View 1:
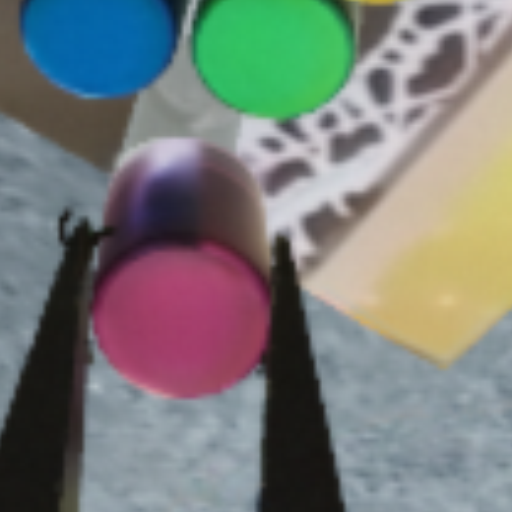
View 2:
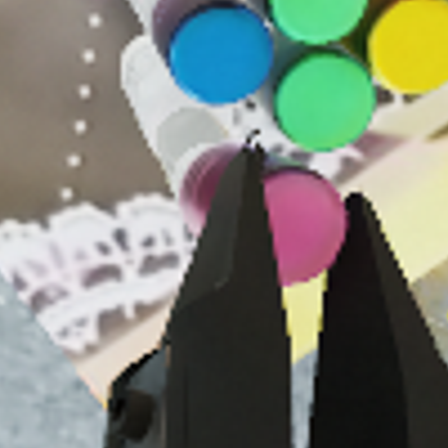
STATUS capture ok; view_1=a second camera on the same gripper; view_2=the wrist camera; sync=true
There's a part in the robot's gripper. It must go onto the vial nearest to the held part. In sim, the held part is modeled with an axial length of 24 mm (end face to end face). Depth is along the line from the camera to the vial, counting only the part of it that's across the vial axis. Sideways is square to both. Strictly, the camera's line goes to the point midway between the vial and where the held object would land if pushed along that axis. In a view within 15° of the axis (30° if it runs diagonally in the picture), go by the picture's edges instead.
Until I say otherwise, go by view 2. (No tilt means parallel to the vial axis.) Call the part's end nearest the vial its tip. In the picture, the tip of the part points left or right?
left
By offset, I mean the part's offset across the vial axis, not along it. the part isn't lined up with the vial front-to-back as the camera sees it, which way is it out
back, away from the camera
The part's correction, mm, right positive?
-1.7 mm
